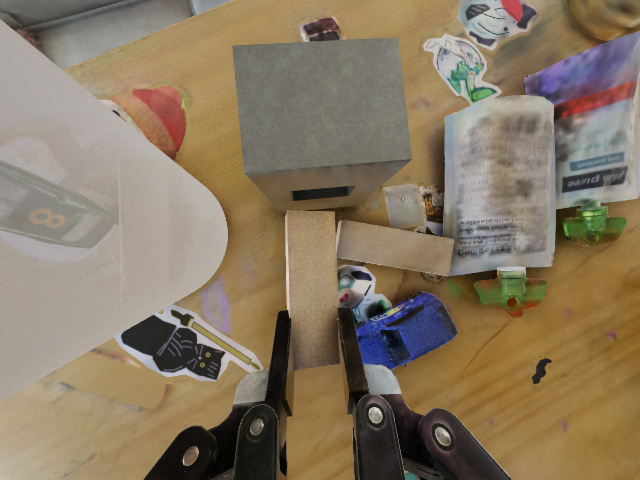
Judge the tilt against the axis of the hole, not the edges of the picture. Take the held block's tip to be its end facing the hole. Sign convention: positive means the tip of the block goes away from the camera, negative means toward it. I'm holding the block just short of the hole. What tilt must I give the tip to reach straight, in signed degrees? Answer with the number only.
-4
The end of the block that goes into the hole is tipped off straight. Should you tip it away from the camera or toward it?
toward
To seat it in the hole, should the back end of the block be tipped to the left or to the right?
right
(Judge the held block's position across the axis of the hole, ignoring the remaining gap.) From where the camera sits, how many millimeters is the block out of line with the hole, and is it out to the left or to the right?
7.7 mm, to the left
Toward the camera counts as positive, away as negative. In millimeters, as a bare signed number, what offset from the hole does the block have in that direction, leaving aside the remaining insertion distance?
-7.8
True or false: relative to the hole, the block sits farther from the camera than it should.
True
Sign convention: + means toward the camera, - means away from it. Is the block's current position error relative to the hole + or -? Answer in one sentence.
The error is -.
